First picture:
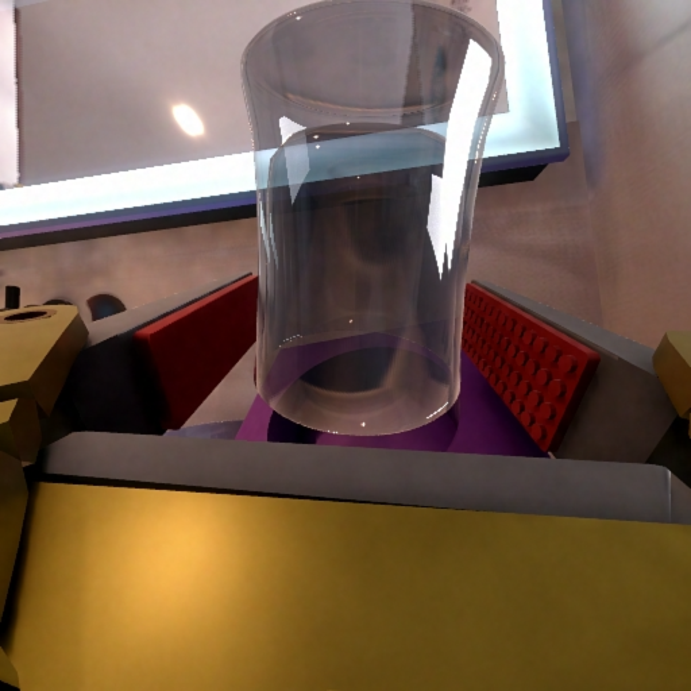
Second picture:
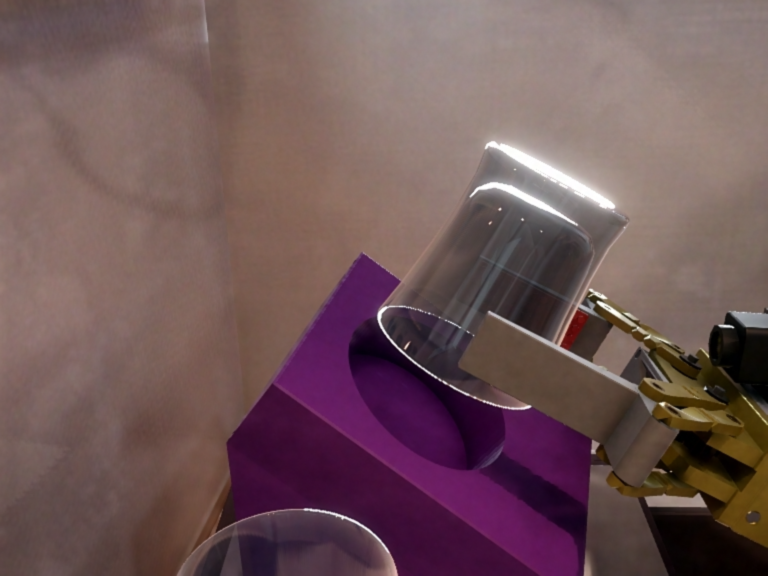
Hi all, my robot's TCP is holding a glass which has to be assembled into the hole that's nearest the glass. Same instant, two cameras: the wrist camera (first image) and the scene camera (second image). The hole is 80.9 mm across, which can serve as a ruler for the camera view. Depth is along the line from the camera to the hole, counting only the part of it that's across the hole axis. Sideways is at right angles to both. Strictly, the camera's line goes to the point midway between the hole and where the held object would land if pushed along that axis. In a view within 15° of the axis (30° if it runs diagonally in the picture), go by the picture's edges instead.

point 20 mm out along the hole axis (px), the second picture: (457, 359)
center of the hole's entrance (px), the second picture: (429, 387)
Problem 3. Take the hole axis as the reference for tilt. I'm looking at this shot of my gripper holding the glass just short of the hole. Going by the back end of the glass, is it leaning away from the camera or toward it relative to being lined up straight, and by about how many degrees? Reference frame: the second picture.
Away from the camera, 13°
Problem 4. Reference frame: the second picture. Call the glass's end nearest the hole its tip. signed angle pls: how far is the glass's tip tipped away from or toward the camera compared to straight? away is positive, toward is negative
-13°
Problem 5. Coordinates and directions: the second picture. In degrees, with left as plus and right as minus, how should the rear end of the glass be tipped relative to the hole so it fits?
-13°
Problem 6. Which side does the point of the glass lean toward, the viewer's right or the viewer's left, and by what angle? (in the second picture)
The viewer's right, 13°
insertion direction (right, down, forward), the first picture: [0.26, 0.81, 0.52]
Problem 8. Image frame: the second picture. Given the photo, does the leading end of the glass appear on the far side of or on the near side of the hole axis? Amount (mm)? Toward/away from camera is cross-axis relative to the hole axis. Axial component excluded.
3.7 mm to the far side
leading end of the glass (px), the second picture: (456, 354)
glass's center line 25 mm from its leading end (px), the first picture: (359, 303)
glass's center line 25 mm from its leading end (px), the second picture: (485, 304)
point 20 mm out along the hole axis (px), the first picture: (345, 366)
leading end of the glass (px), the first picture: (356, 366)
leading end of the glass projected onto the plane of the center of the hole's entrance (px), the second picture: (430, 381)
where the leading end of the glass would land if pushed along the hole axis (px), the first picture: (366, 400)
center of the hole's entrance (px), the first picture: (357, 402)
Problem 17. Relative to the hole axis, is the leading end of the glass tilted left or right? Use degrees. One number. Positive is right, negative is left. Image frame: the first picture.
-17
